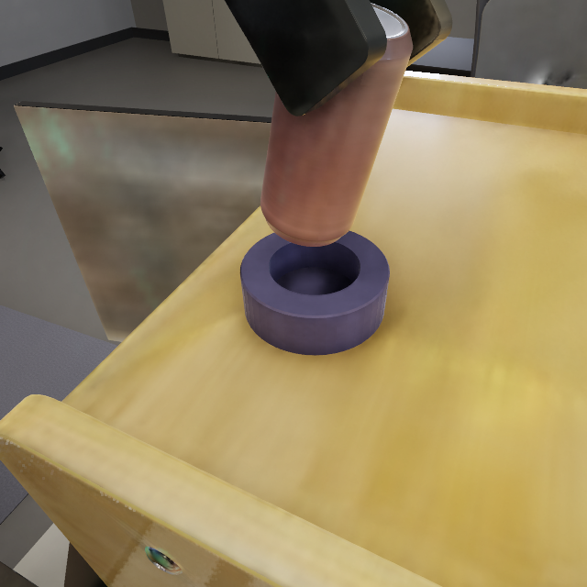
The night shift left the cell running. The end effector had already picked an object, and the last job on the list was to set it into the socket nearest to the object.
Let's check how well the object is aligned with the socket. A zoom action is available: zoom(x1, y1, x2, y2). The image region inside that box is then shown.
zoom(100, 10, 460, 370)
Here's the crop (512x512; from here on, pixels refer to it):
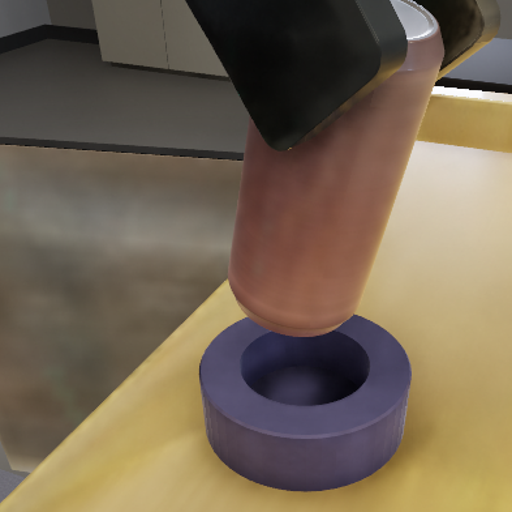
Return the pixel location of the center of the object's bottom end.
(291, 297)
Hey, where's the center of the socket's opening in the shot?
(304, 362)
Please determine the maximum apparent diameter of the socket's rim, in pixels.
130 px
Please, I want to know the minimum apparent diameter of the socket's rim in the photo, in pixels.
80 px
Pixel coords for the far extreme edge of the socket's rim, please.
(304, 325)
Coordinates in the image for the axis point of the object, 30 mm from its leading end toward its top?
(323, 162)
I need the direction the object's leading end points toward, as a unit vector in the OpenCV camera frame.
[-0.16, 0.65, 0.74]
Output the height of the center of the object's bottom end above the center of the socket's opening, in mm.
15.9 mm
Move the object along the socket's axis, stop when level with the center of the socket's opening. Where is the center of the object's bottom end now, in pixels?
(292, 359)
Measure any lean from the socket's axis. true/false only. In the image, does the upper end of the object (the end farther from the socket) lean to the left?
false
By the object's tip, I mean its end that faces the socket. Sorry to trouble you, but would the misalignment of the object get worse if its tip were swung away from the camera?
Yes
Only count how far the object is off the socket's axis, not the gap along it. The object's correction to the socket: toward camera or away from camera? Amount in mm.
Toward camera, 1.3 mm.
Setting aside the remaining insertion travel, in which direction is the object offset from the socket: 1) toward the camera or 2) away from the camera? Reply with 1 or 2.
2
